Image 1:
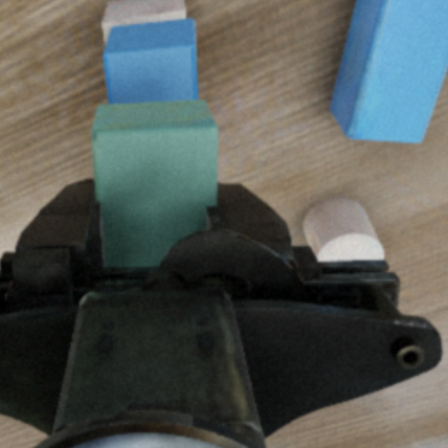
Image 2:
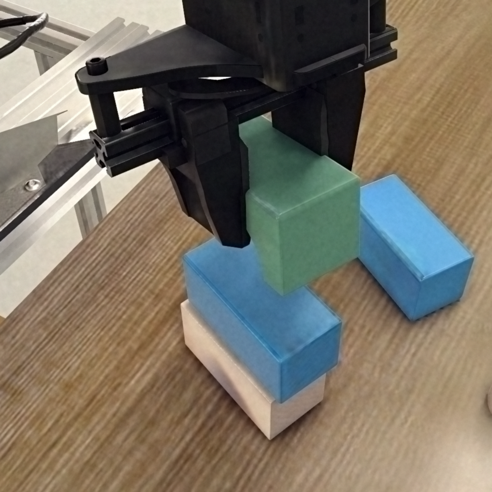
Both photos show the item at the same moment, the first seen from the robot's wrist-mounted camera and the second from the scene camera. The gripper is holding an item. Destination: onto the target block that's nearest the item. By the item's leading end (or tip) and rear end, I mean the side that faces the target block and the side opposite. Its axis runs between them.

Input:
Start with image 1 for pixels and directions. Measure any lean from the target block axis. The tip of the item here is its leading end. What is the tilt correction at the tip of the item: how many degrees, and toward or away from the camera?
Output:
11° toward the camera
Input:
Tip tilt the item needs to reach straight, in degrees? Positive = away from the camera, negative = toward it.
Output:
-11°
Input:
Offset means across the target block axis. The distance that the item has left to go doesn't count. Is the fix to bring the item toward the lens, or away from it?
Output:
Toward the lens, 5 mm.
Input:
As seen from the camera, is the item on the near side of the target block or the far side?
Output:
far
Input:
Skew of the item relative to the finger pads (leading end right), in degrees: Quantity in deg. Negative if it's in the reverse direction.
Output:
0
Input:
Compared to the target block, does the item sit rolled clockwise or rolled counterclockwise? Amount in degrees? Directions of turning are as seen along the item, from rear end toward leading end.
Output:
clockwise, 3°
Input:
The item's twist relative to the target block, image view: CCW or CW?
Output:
CW
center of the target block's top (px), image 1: x=156, y=139
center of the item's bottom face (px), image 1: x=154, y=205
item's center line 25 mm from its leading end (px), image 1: x=154, y=240
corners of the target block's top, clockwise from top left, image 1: x=100, y=52, x=196, y=44, x=204, y=214, x=122, y=219
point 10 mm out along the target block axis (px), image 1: x=155, y=153
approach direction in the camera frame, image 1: [0.05, -0.55, 0.83]
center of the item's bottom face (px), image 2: x=266, y=230
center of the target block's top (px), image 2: x=259, y=286
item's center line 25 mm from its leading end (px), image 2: x=259, y=167
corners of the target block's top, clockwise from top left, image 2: x=179, y=254, x=241, y=220, x=345, y=320, x=279, y=363
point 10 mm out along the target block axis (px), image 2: x=259, y=268
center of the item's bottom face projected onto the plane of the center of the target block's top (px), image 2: x=266, y=294
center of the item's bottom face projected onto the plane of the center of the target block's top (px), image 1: x=156, y=151
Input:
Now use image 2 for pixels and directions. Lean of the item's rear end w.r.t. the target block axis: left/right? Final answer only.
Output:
left
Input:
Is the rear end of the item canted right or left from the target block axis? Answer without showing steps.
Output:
left
